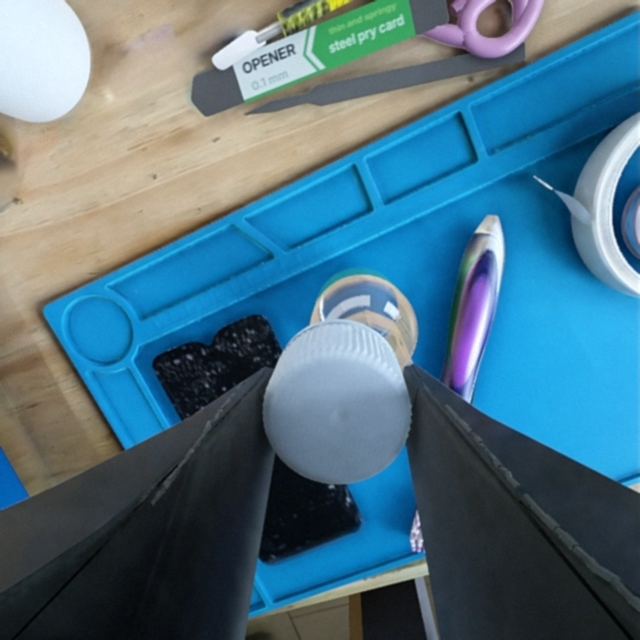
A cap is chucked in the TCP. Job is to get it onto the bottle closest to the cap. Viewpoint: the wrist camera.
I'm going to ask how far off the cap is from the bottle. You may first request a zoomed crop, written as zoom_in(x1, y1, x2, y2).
zoom_in(210, 260, 440, 490)
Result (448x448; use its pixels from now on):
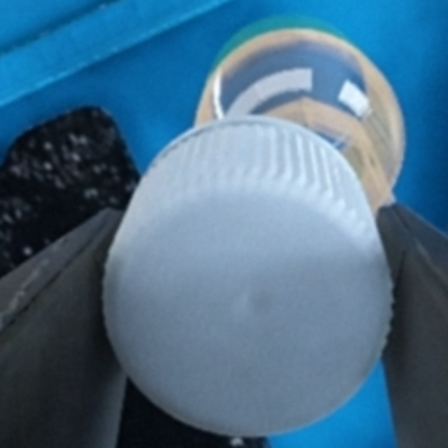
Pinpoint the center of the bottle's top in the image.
(311, 201)
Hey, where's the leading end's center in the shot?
(249, 230)
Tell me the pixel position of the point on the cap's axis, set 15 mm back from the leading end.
(247, 279)
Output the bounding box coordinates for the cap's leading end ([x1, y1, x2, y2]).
[132, 114, 370, 337]
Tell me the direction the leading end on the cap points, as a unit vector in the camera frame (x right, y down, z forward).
[0.06, -0.24, 0.97]
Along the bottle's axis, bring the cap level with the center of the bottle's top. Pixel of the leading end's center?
(250, 180)
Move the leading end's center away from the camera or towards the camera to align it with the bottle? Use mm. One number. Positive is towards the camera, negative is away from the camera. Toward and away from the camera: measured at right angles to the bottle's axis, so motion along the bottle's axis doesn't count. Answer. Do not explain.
-4.7
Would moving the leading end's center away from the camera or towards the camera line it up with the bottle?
away
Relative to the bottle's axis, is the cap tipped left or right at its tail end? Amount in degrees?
1° left
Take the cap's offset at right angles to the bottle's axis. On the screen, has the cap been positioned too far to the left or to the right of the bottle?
It has been positioned too far to the left.
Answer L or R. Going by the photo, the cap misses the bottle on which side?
L
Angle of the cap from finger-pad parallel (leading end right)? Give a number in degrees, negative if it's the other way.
0
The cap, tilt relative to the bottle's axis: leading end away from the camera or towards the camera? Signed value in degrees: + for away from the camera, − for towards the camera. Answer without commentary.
-1
